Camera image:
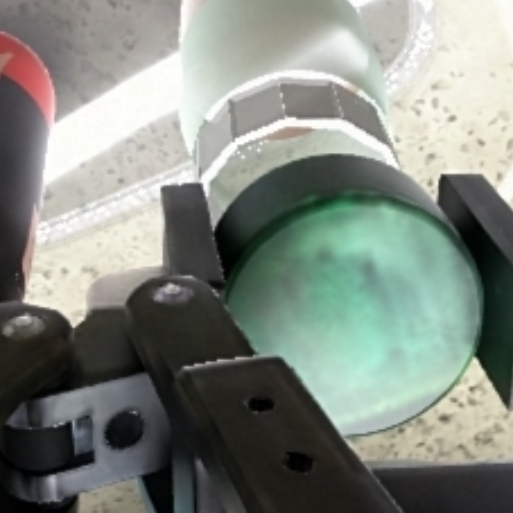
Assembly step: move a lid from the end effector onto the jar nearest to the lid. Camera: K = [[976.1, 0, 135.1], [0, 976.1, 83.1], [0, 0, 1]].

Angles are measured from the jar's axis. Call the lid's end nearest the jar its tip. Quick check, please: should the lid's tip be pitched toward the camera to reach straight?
Yes
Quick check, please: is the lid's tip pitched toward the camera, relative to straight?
No
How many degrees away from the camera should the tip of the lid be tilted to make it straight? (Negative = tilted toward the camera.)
-11°
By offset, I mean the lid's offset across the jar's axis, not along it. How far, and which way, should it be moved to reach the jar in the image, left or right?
2 mm left
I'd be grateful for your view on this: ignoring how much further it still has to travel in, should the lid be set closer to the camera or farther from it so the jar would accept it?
closer
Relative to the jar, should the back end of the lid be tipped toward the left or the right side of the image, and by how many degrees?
Toward the left side, 5 degrees
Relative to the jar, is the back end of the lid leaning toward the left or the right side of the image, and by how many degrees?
Toward the right side, 5 degrees
